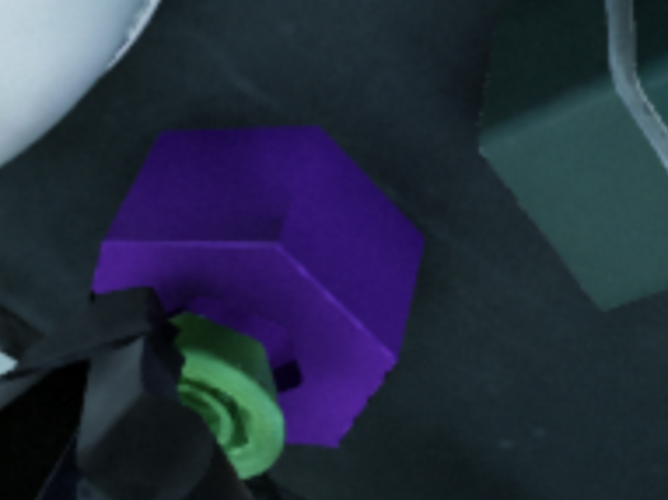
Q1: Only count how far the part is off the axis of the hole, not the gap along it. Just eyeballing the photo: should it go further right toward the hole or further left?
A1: It should go further right.
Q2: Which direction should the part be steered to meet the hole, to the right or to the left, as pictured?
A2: It should be steered to the right.
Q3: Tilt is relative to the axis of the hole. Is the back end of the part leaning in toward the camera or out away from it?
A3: toward
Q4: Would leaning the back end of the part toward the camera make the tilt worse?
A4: Yes
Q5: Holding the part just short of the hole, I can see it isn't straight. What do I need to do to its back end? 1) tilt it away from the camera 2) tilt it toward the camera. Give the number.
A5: 1
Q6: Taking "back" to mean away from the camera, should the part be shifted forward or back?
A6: back
